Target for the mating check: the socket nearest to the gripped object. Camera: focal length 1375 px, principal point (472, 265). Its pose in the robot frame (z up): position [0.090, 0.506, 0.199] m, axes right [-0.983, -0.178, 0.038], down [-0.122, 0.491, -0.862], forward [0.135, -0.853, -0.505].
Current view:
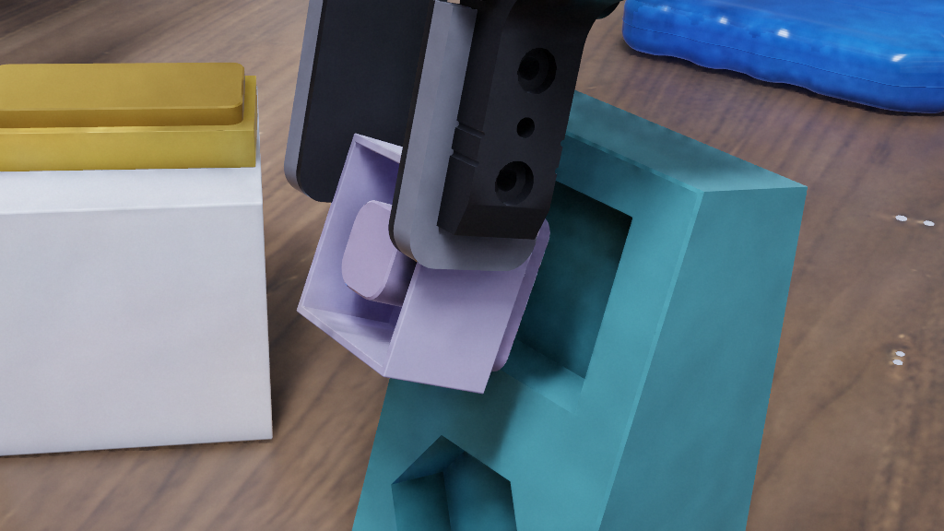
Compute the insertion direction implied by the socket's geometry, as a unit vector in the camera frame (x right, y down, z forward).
[0.68, -0.07, 0.73]

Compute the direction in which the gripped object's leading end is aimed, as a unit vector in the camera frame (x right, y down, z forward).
[0.79, 0.19, 0.58]

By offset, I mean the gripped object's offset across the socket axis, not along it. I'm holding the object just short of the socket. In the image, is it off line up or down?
up

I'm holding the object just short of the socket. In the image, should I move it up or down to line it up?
down

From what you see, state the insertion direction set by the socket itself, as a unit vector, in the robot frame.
[-0.56, -0.78, -0.29]

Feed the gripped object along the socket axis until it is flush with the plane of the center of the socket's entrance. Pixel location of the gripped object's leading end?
(514, 273)

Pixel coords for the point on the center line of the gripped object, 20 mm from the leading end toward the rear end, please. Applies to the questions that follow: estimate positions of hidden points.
(387, 253)

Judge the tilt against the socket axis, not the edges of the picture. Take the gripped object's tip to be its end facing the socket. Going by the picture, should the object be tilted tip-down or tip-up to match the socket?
tip-up

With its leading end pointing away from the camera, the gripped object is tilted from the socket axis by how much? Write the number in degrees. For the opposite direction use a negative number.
-10

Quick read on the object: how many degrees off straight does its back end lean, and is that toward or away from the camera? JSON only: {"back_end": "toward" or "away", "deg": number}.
{"back_end": "away", "deg": 10}

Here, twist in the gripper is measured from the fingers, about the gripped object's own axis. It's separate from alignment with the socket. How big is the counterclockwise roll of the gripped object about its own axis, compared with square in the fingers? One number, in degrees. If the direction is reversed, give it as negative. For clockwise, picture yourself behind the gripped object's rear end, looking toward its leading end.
0

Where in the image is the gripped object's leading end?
(485, 276)

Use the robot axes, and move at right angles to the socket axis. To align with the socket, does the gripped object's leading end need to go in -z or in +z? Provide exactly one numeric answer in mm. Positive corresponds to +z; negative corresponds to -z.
+1

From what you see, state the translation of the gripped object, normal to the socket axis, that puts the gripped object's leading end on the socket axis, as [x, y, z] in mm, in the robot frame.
[-2.0, 1.3, 0.5]

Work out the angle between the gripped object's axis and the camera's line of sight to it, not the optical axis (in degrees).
54°

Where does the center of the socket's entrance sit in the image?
(525, 276)

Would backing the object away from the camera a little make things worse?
Yes

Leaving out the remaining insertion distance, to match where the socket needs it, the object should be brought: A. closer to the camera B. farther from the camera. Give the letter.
A

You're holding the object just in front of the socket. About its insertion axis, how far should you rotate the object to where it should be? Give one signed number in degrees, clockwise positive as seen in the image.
+5°

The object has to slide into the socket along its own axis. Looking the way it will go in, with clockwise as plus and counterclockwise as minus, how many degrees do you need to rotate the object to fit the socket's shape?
+5°

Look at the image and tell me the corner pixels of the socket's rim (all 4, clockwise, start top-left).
(478, 143), (632, 217), (574, 414), (431, 327)

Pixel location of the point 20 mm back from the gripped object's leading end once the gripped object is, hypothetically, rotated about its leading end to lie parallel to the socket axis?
(400, 285)

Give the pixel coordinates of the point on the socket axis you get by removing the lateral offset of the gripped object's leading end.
(496, 279)

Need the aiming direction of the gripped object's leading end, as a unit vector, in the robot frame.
[-0.73, -0.54, -0.42]

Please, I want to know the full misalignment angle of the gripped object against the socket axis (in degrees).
18°
